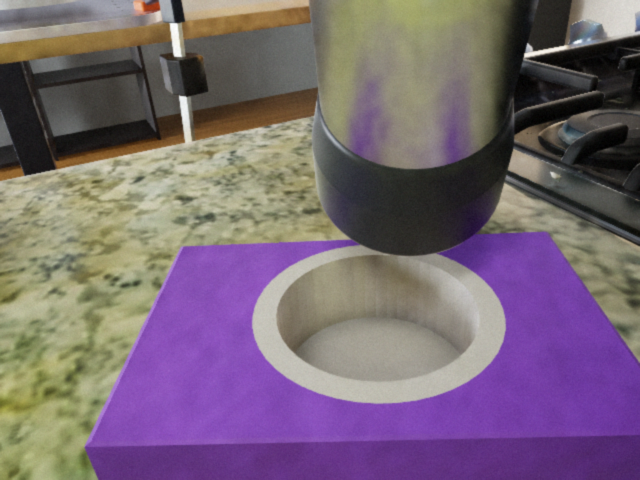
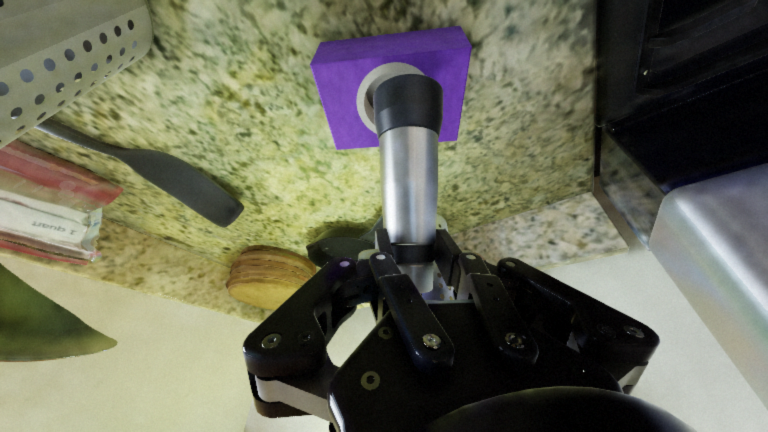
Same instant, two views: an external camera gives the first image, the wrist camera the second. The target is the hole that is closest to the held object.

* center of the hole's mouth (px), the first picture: [375, 308]
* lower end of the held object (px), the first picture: [407, 177]
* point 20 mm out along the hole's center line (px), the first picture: [375, 246]
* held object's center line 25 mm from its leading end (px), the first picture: [411, 118]
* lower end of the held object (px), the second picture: [407, 96]
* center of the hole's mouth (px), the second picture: [395, 104]
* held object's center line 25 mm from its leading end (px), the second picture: [408, 128]
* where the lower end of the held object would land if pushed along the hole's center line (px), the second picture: [406, 78]
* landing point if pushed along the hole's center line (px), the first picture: [405, 264]

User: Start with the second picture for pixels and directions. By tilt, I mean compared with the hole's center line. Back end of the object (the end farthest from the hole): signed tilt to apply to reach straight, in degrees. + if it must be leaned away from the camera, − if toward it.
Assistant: -32°

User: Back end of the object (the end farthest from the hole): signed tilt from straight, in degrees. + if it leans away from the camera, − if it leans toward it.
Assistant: 32°

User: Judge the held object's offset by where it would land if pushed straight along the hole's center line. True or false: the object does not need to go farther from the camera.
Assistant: False

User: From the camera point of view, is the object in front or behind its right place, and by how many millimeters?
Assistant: In front, 22 mm

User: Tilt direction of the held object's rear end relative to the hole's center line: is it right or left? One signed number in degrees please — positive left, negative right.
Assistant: 2

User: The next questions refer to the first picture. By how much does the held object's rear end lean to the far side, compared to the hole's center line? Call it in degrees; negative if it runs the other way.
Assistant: -32

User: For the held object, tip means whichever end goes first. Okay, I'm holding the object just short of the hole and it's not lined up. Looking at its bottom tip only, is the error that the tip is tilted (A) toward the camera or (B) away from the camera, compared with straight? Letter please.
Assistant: B
